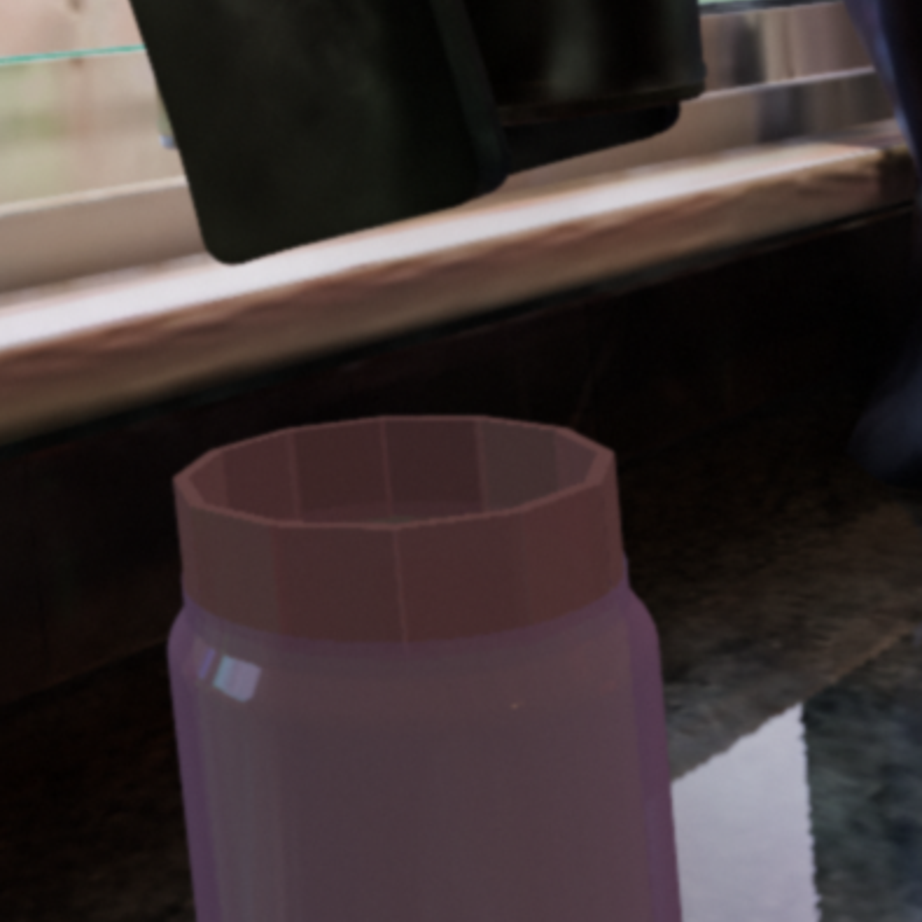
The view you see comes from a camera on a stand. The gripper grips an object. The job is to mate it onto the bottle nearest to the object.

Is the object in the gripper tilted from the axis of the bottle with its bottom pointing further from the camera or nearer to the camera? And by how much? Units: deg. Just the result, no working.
0°

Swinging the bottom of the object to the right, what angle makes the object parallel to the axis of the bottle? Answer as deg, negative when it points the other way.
0

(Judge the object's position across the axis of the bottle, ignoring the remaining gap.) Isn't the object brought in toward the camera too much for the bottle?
Yes

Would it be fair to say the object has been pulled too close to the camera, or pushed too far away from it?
pulled
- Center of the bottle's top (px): (385, 465)
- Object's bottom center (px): (421, 121)
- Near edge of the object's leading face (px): (429, 134)
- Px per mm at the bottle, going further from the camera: 2.9
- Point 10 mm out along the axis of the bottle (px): (375, 355)
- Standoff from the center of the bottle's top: 30.6 mm
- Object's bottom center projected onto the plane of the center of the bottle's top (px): (454, 472)
